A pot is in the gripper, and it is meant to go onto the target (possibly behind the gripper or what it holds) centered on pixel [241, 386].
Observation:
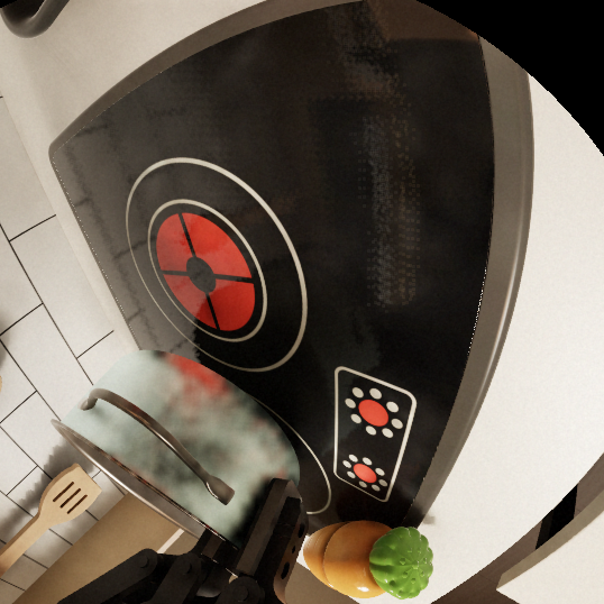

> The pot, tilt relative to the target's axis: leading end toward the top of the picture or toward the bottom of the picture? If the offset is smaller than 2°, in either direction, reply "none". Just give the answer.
Up
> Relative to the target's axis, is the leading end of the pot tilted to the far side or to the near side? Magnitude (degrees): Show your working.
If it were straight, the pot would be seen about 70° from end-on
It's seen about 69° from end-on
Its back end leans 70 - 69 = 1° to the near side, so its leading end points to the far side
So: Far side, 1°
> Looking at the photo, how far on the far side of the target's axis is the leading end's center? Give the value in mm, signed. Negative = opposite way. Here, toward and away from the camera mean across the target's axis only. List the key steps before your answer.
Leading end at (210, 420), target at (241, 386)
Gap along the axis ≈ 14.1 mm
Pushed straight on, it lands at (228, 403)
Its miss has a component of 20.7 px to the far side
Scale that way ≈ 0.89 px/mm
Offset = 20.7 / 0.89 = 23.3 mm
So: 23.3
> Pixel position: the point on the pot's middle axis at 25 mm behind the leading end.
(182, 459)
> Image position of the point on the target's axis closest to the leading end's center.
(221, 405)
